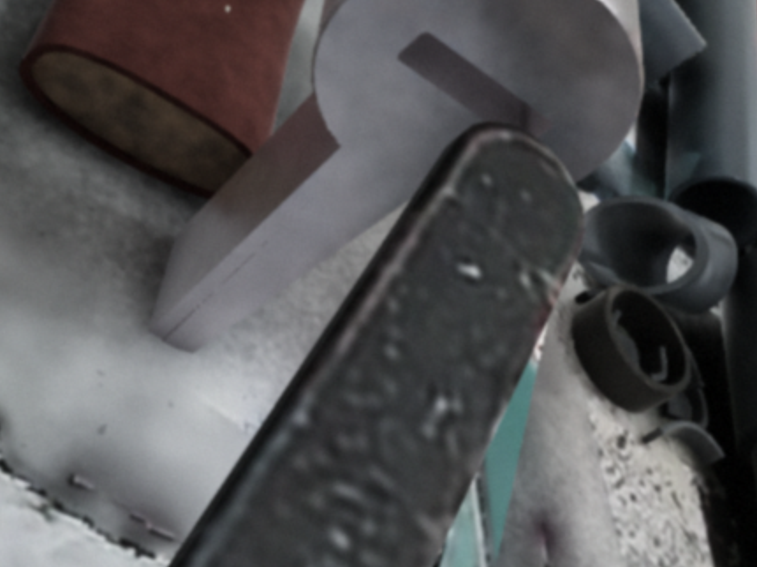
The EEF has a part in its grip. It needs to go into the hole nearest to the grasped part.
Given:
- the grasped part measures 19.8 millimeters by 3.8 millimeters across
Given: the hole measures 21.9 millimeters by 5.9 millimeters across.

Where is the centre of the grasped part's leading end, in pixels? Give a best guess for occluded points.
(539, 153)
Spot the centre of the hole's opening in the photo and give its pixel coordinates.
(476, 91)
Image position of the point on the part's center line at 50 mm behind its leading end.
(371, 452)
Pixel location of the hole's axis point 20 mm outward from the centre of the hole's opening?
(469, 205)
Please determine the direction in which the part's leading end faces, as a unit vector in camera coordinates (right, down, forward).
[0.34, -0.59, 0.73]
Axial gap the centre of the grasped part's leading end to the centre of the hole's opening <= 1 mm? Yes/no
no
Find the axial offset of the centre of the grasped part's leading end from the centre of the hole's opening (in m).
0.0080 m
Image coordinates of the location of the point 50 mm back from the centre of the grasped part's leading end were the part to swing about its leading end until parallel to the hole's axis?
(535, 515)
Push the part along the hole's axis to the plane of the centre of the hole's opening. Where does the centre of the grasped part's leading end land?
(539, 110)
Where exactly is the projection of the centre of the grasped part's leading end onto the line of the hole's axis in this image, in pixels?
(474, 134)
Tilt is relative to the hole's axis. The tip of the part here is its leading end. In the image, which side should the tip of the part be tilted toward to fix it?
Left
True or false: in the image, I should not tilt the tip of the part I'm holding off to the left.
False
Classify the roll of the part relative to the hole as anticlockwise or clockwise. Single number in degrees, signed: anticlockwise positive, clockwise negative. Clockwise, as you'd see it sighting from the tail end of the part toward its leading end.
3
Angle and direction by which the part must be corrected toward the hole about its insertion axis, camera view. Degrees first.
3° clockwise
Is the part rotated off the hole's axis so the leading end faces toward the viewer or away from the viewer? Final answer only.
away
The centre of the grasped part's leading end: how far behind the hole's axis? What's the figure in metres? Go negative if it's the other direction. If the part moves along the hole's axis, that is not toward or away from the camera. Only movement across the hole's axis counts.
0.0027
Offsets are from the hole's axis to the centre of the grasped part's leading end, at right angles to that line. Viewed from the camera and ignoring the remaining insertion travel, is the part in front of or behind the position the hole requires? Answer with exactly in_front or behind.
behind
